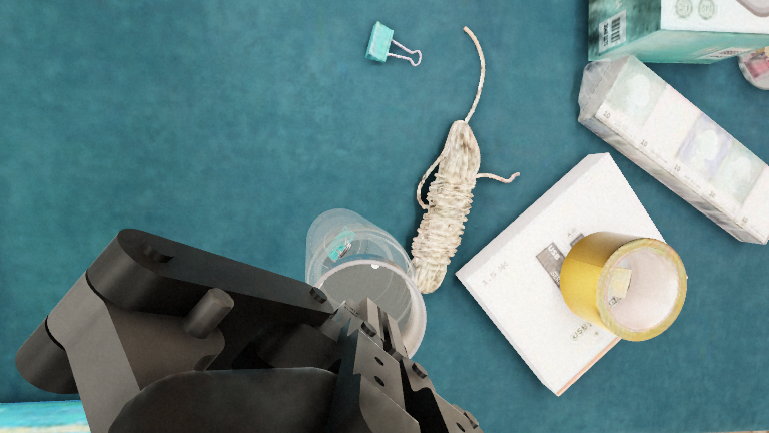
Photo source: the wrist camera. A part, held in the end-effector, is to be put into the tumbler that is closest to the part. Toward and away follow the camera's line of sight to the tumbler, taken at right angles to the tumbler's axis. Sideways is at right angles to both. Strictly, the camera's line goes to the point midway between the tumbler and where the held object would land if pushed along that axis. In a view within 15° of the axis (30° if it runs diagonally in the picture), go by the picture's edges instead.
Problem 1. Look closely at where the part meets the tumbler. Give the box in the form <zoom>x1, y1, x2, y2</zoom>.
<zoom>230, 150, 450, 370</zoom>
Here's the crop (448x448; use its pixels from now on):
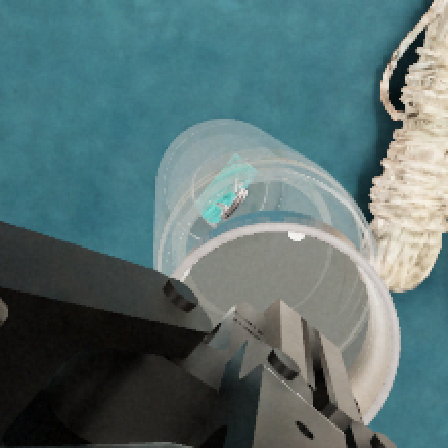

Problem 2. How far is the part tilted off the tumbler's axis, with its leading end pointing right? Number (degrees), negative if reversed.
7

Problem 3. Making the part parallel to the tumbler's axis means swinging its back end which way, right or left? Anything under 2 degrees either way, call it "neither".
Right

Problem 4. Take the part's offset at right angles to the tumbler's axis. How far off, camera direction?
5.0 mm too close to the camera.

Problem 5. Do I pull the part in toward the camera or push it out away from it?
Push it out away from the camera, 5.0 mm.
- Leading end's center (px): [274, 313]
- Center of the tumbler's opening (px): [273, 276]
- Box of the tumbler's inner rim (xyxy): [174, 180, 367, 371]
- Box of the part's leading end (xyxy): [169, 210, 378, 413]
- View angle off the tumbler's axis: 17 degrees
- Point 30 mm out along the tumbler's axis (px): [290, 308]
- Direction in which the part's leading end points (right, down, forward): [-0.06, -0.09, 0.99]
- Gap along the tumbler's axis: 42.2 mm
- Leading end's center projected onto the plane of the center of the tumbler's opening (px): [253, 268]
